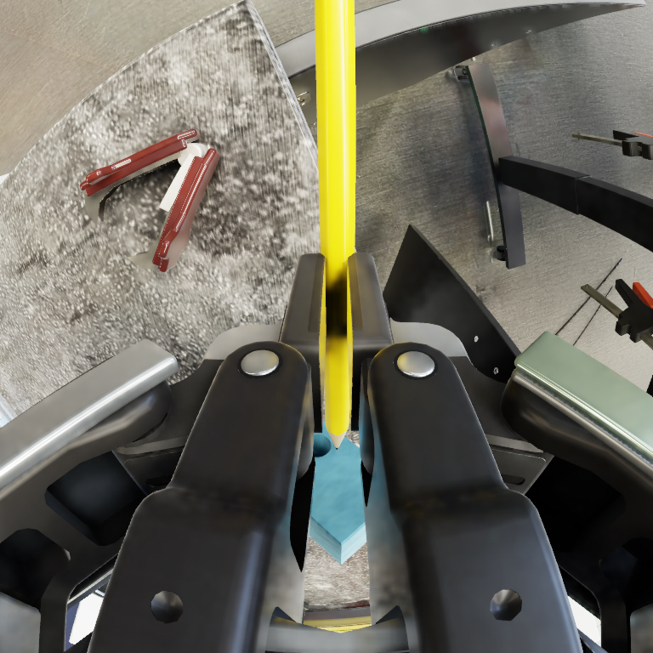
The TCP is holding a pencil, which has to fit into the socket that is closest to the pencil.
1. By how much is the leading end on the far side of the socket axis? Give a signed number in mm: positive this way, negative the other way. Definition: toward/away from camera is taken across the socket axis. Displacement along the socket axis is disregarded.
-2.7
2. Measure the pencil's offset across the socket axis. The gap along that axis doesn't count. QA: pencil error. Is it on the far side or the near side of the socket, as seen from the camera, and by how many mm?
Near side, 2.7 mm
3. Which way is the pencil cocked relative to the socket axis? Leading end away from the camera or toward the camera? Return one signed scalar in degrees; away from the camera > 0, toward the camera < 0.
+1
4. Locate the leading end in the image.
(336, 449)
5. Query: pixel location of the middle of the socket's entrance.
(316, 445)
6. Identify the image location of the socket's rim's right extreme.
(331, 445)
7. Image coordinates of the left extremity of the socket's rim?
(301, 446)
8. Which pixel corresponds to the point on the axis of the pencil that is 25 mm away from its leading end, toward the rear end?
(337, 404)
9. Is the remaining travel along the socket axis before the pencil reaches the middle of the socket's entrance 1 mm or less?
yes
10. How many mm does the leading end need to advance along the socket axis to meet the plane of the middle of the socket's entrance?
0.5 mm
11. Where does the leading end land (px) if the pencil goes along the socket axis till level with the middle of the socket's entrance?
(336, 450)
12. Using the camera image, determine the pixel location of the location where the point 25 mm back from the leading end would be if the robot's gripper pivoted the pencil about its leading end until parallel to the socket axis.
(336, 403)
